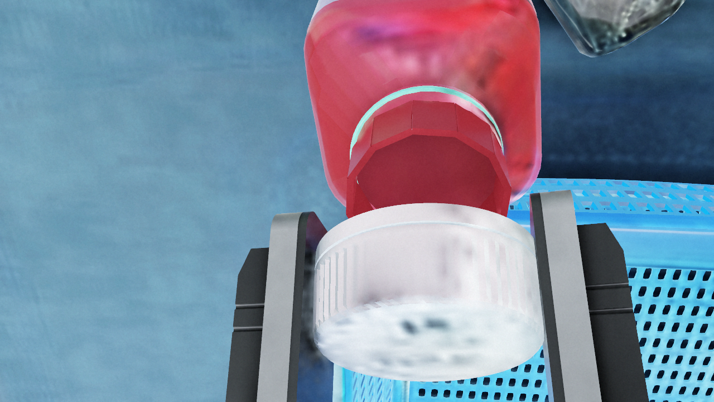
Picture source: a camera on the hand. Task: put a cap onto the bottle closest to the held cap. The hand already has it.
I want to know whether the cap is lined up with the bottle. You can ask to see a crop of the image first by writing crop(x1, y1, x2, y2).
crop(310, 50, 650, 390)
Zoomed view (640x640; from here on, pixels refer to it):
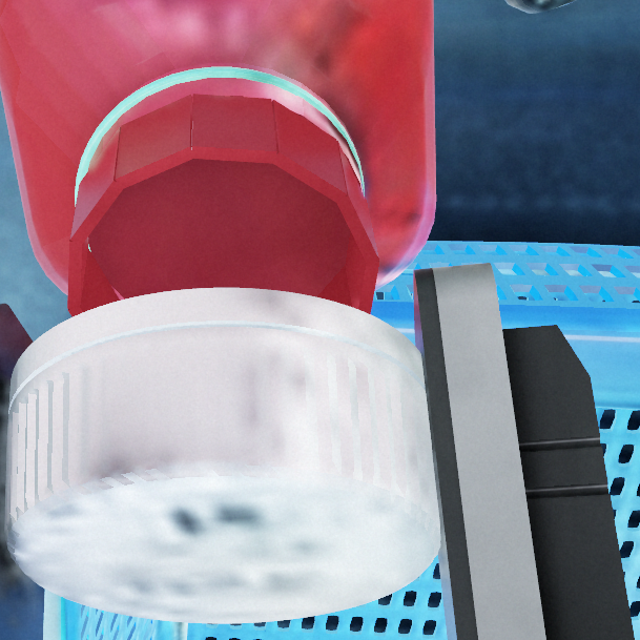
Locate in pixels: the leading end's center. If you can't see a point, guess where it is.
(217, 395)
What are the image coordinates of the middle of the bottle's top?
(220, 286)
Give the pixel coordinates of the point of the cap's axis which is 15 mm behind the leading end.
(221, 543)
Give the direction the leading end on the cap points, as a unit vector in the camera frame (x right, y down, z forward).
[0.03, -0.85, 0.52]
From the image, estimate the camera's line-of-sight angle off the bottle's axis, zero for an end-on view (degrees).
32°
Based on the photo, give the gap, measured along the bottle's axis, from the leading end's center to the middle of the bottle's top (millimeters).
20.2 mm
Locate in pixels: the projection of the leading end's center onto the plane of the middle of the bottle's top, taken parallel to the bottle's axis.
(215, 284)
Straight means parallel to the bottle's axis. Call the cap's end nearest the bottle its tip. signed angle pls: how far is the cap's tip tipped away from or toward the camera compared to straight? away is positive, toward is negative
-26°
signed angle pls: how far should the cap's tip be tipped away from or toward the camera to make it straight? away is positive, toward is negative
+26°
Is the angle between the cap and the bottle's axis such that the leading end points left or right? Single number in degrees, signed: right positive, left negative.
0
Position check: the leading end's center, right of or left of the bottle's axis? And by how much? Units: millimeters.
Left, 0.5 mm
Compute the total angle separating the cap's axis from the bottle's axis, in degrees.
26°
